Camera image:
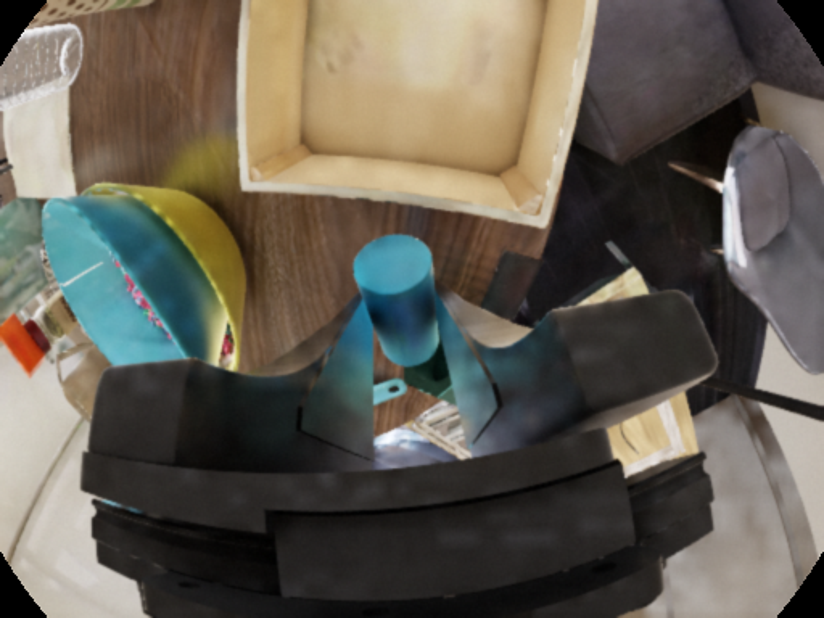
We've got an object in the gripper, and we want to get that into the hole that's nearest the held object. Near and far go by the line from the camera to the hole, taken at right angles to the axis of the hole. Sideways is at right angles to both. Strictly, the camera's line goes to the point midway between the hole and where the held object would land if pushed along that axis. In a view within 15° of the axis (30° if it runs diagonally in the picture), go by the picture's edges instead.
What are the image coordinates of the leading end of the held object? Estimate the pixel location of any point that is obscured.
[409, 340]
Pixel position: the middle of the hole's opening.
[435, 356]
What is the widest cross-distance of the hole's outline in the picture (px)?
52
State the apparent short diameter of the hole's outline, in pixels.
44
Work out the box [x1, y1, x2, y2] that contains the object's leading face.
[381, 316, 438, 366]
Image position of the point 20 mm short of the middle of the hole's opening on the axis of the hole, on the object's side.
[418, 345]
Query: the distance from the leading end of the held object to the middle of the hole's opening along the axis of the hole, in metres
0.0296
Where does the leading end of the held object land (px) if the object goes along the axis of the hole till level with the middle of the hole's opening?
[435, 357]
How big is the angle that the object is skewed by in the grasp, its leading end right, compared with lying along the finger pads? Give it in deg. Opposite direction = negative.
1
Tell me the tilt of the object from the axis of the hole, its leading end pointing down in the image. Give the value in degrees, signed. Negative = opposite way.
20
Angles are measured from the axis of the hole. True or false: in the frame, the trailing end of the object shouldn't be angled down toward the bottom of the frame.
False
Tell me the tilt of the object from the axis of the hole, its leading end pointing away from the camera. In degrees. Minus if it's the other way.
14
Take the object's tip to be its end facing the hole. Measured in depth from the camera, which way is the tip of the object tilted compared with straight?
Away from the camera
